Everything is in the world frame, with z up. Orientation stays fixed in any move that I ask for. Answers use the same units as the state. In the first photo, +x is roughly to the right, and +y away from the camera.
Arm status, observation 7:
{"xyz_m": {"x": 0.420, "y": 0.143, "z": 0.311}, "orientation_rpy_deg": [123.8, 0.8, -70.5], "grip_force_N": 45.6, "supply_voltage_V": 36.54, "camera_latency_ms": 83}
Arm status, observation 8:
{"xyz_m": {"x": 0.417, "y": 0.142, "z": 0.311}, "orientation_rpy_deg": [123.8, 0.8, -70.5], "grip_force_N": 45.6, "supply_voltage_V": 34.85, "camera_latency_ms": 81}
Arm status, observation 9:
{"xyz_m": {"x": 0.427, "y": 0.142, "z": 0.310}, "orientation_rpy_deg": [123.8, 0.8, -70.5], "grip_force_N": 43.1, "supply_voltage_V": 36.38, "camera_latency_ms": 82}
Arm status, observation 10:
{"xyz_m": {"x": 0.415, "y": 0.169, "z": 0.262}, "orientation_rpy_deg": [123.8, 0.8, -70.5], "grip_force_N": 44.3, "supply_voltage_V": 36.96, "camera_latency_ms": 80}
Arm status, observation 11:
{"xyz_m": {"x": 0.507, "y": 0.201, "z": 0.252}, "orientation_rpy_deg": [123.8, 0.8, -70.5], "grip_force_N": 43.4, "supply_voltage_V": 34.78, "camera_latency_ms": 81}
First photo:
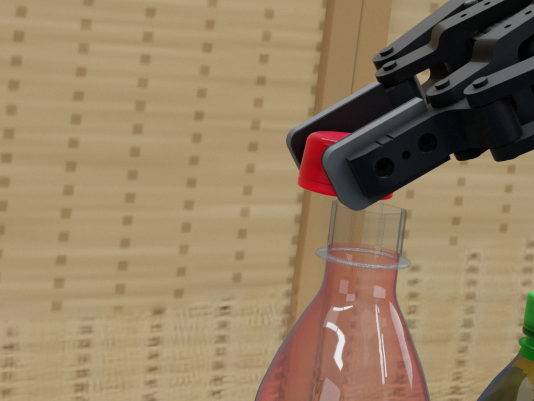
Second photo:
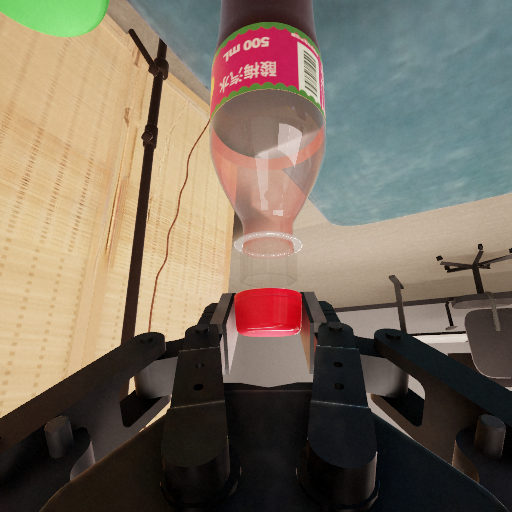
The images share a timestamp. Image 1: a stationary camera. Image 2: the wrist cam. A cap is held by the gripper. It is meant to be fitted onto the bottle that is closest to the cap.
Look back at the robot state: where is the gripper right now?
{"x": 0.507, "y": 0.201, "z": 0.252}
